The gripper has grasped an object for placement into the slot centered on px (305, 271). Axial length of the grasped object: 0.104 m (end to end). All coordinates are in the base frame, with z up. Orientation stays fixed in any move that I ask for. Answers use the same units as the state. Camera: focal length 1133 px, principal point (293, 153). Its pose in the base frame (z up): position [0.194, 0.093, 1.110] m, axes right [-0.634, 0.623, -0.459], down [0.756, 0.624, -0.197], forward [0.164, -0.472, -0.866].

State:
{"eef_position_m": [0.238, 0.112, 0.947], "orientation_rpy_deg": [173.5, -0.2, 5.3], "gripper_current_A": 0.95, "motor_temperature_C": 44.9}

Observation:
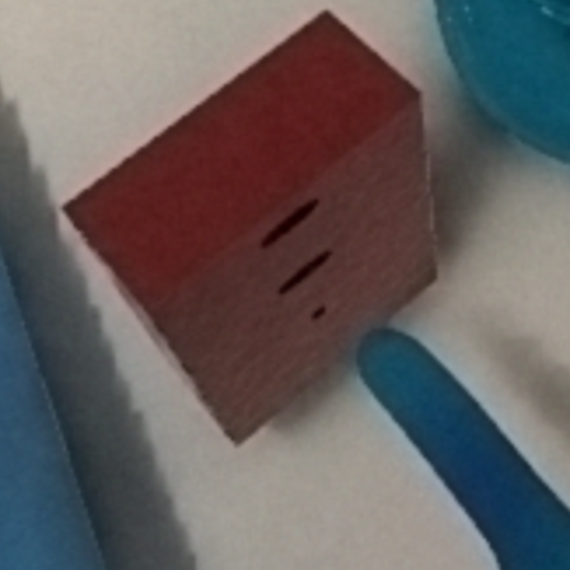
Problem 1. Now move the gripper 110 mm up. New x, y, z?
[0.238, 0.112, 1.057]
